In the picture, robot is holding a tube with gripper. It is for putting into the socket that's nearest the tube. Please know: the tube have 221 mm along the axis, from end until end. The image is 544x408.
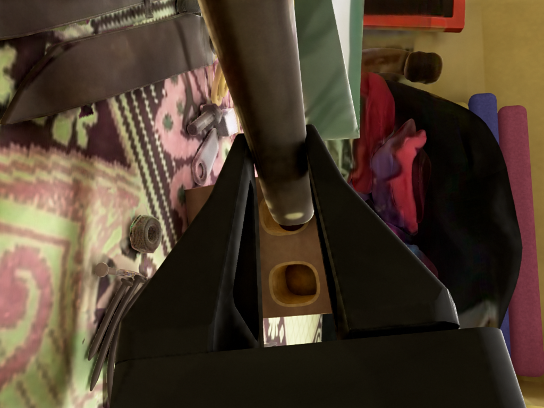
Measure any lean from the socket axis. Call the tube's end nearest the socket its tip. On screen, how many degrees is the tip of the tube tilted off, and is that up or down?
19°, down
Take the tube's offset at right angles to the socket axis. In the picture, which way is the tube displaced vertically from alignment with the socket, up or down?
Up
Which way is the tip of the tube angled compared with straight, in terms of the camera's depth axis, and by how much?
Away from the camera, 10°
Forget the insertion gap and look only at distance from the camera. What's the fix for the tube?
Move it away from the camera.
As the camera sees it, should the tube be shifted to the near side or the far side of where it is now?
the far side
